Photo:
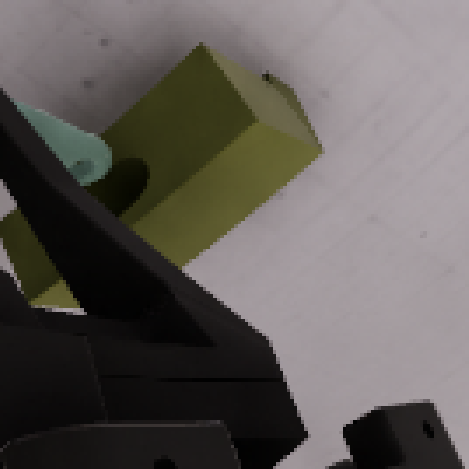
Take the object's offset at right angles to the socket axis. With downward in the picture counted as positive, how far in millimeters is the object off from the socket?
-5.1 mm
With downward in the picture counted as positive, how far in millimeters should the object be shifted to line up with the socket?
+5.1 mm
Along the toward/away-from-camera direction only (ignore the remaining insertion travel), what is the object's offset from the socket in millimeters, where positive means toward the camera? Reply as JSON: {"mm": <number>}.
{"mm": 3.7}
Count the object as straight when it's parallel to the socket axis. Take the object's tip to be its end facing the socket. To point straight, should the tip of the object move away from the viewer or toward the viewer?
away
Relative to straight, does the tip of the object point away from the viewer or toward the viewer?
toward
